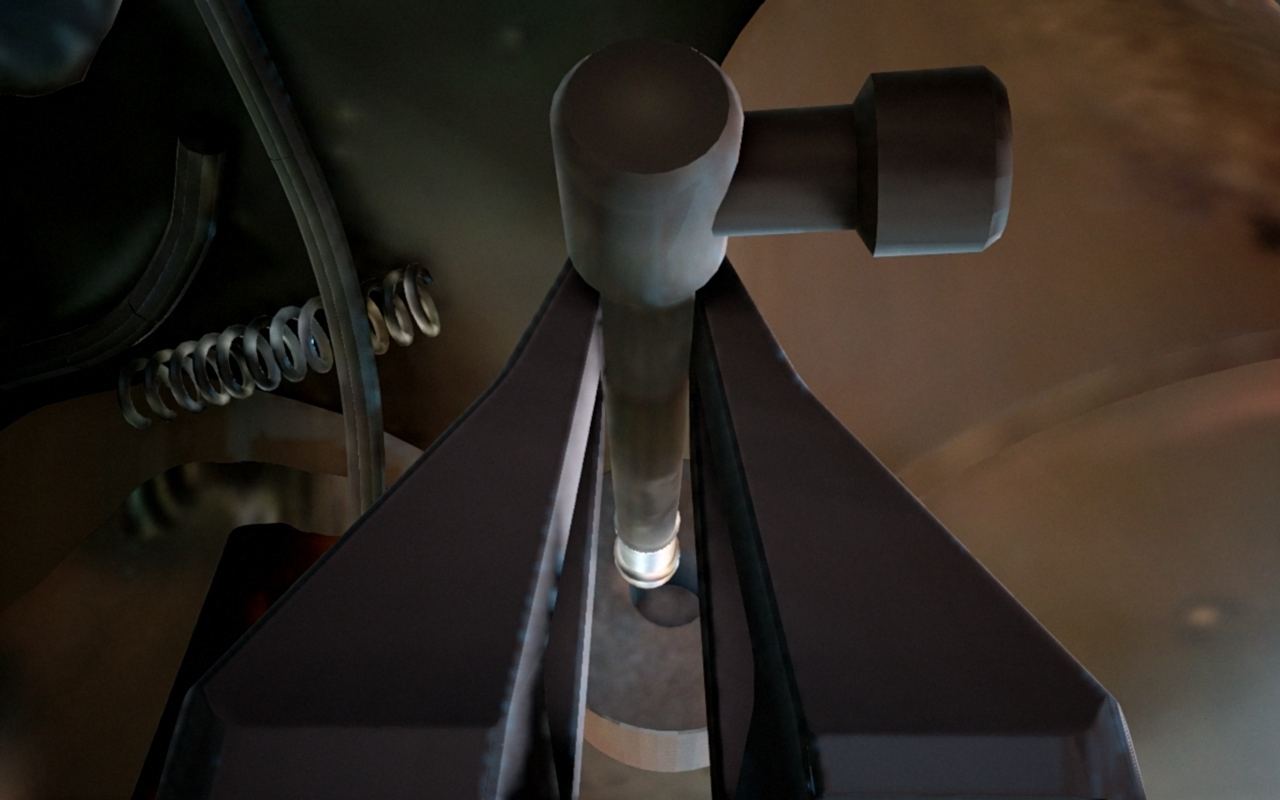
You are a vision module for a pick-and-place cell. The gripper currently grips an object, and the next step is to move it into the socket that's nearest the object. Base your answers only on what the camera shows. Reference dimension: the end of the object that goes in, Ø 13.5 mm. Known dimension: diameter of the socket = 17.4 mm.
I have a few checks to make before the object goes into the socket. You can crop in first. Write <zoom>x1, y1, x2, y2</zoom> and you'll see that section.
<zoom>520, 400, 760, 640</zoom>
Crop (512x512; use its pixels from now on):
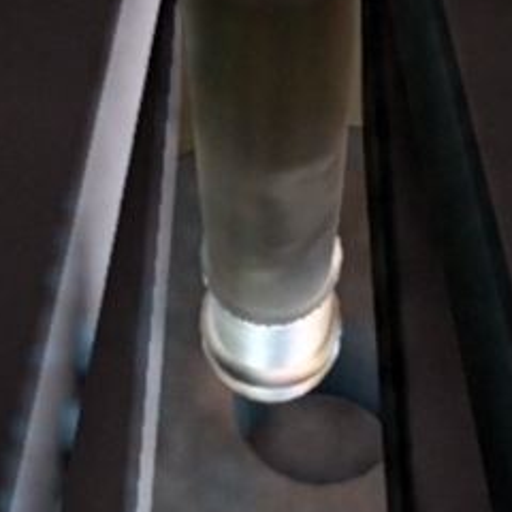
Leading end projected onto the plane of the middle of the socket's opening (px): [270, 343]
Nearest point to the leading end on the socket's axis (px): [320, 395]
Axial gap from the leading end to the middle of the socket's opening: 1 mm
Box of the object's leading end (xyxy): [205, 276, 335, 404]
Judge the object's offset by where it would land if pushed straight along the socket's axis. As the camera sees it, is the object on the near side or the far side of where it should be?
the far side
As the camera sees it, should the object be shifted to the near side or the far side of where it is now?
the near side
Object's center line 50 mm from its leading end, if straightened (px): [265, 131]
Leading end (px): [270, 339]
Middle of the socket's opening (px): [320, 399]
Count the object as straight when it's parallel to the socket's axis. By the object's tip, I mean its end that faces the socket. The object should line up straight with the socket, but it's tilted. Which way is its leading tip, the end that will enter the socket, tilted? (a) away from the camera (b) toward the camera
a
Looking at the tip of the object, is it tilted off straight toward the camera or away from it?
Away
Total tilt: 6°
